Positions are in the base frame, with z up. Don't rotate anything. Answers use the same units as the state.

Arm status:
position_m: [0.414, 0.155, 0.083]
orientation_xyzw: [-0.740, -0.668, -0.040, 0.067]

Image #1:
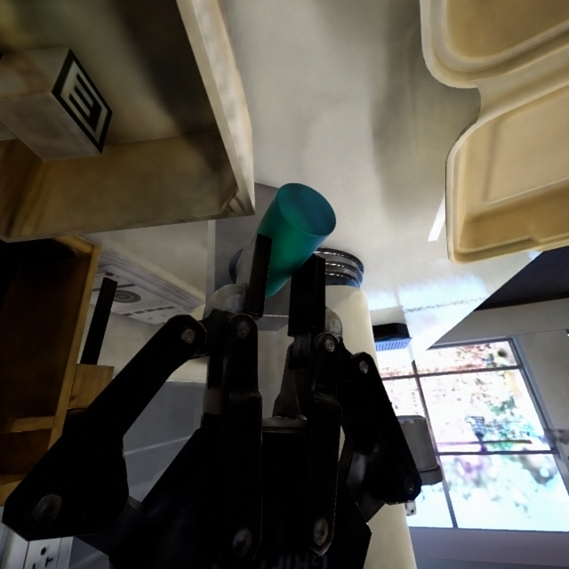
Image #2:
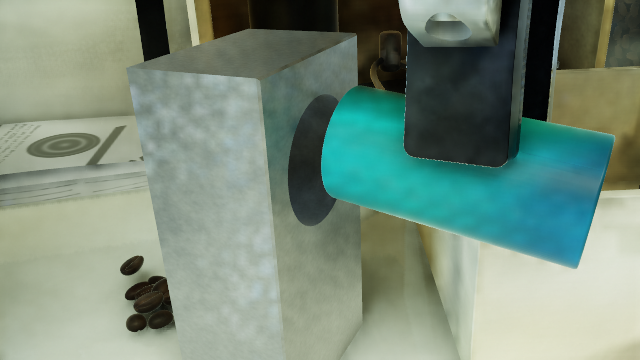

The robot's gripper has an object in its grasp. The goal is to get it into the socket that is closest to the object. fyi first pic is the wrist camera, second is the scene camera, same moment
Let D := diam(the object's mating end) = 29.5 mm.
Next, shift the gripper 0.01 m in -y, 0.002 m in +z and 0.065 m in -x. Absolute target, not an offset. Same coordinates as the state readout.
[0.349, 0.145, 0.085]
